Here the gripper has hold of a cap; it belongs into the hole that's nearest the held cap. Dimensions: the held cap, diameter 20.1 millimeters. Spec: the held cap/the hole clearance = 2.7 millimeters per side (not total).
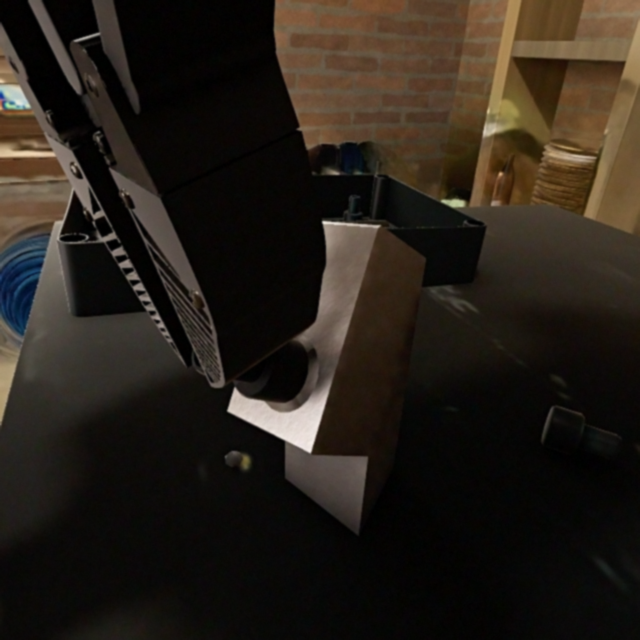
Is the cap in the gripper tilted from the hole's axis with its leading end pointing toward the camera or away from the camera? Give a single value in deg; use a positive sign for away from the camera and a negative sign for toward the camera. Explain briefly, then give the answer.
If it were straight, the cap would be seen about 43° from end-on
It's seen about 47° from end-on
Its rear end leans 47 - 43 = 4° away from the camera, so its leading end points toward the camera
Answer: -4
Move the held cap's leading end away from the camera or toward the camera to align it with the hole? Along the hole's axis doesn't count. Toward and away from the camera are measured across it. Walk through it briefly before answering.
Leading end at (286, 370), hole at (287, 372)
Gap along the axis ≈ 4.4 mm
Pushed straight in, it lands at (295, 372)
Its miss has a component of 8.6 px toward the camera
Scale that way ≈ 2.33 px/mm
Offset = 8.6 / 2.33 = 3.7 mm
Answer: Away
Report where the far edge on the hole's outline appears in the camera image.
(259, 366)
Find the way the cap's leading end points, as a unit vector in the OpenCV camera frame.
[0.67, 0.23, 0.71]
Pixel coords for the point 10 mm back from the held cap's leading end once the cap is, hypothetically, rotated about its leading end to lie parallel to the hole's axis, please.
(264, 365)
